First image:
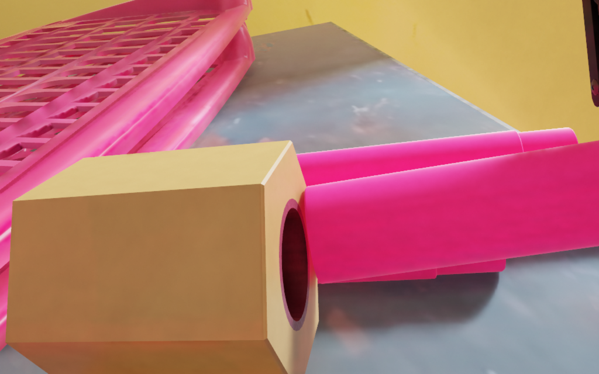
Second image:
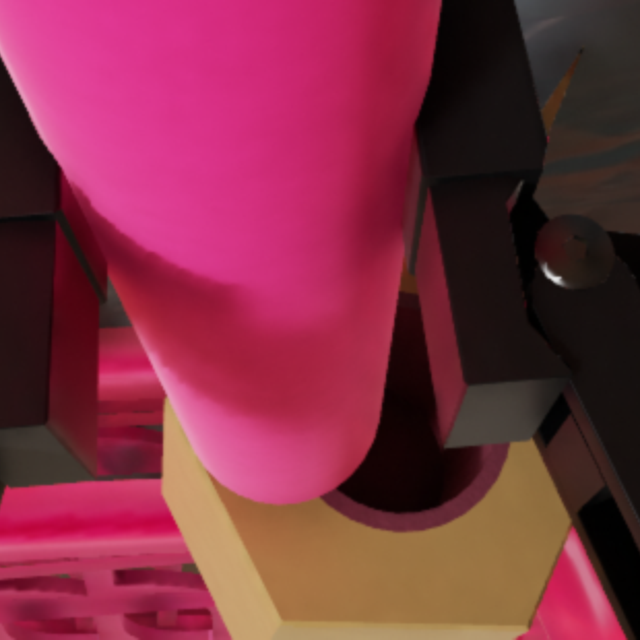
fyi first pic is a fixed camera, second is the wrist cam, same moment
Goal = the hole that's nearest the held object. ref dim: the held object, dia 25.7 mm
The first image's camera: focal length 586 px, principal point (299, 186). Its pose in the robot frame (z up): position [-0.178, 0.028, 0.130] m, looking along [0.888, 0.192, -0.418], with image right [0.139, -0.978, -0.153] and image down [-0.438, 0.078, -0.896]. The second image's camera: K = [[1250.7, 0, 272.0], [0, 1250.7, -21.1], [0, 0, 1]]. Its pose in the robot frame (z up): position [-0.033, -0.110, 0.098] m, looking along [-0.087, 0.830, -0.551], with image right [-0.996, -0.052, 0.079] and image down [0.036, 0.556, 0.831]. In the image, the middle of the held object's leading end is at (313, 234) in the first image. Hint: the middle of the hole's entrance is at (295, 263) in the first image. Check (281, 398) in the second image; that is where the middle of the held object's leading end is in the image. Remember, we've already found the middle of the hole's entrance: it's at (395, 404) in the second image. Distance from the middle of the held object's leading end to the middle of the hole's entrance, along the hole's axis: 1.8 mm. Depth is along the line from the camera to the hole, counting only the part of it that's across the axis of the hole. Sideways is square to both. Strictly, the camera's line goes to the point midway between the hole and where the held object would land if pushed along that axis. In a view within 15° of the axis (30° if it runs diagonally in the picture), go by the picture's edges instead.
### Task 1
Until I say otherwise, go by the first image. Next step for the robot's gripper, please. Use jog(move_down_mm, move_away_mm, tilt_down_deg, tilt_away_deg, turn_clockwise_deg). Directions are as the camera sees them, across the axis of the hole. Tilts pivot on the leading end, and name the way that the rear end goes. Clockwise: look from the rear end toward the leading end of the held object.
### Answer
jog(7.0, -13.6, 6, -5, 0)
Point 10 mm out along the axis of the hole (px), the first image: (337, 262)
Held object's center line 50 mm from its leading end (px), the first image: (508, 206)
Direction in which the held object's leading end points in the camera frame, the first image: [-0.98, 0.15, 0.12]
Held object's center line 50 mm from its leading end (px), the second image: (263, 279)
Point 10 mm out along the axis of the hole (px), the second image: (408, 382)
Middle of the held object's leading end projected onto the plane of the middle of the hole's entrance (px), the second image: (280, 402)
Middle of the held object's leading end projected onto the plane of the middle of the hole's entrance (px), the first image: (306, 235)
